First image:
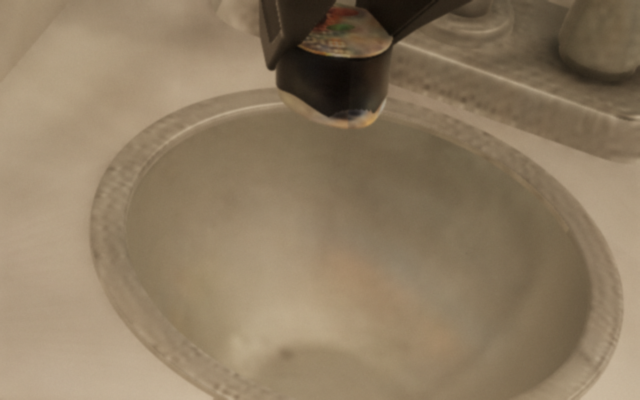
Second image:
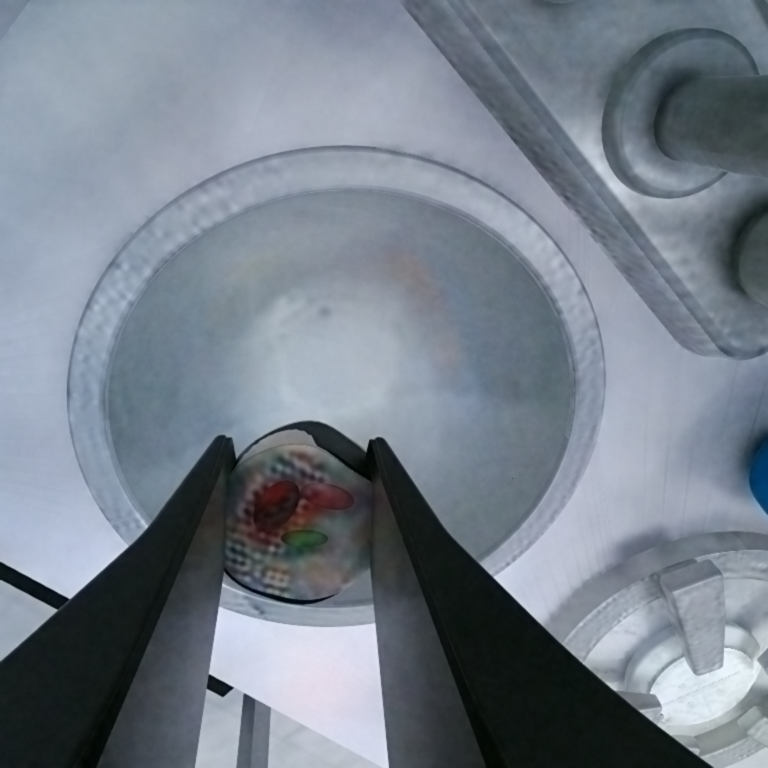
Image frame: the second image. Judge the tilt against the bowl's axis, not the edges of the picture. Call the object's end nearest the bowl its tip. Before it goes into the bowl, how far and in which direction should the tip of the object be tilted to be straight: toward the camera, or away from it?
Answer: 7° toward the camera
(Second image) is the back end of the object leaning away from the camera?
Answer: no
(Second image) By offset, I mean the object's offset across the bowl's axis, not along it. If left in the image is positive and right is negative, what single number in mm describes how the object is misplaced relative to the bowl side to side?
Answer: +12.1 mm
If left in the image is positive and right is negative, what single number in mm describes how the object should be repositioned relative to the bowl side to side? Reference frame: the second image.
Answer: -12.1 mm
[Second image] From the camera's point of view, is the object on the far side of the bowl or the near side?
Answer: The near side
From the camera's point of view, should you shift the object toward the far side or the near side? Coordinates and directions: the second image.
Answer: The far side
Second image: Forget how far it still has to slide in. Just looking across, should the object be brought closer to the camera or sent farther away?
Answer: farther away
